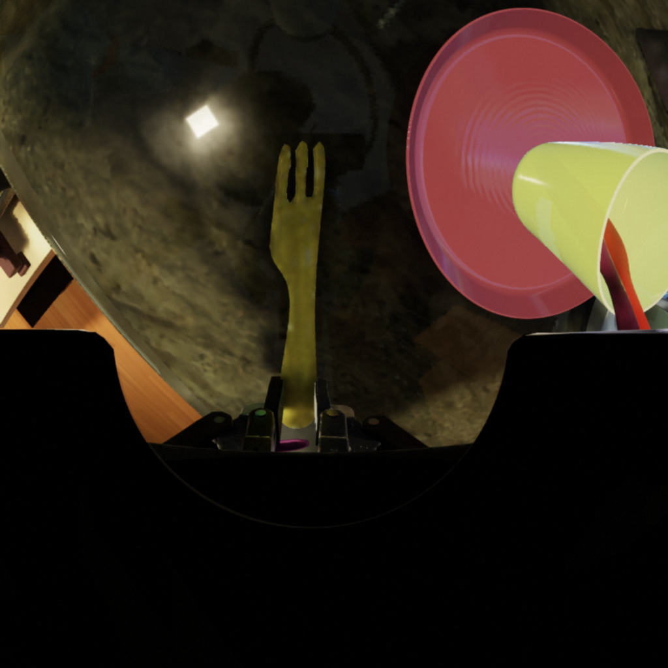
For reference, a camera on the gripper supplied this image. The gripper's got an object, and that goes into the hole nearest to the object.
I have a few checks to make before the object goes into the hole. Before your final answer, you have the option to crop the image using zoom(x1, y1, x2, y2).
zoom(200, 290, 410, 500)
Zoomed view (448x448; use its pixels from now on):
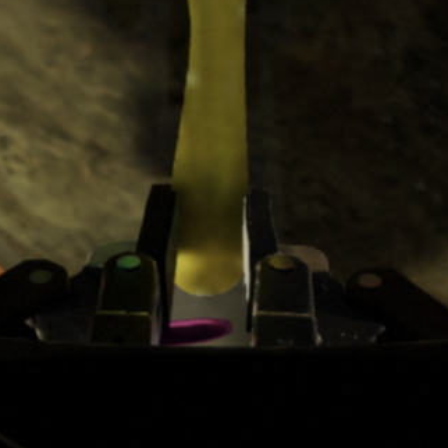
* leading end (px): (207, 293)
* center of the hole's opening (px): (182, 332)
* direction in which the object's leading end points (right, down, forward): [-0.05, 0.87, 0.49]
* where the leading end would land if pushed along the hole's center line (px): (213, 324)
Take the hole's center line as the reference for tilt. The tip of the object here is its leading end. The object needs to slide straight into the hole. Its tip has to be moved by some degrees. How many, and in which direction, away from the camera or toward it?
3.8 degrees, away from the camera.
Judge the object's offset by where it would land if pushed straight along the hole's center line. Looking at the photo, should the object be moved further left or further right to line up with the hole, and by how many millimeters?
Further left, 10.2 mm
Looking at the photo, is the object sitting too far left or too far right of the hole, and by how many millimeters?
Too far right, 10.2 mm
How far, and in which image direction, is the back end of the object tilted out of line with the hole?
6.7° to the right
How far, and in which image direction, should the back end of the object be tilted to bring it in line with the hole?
6.7° to the left
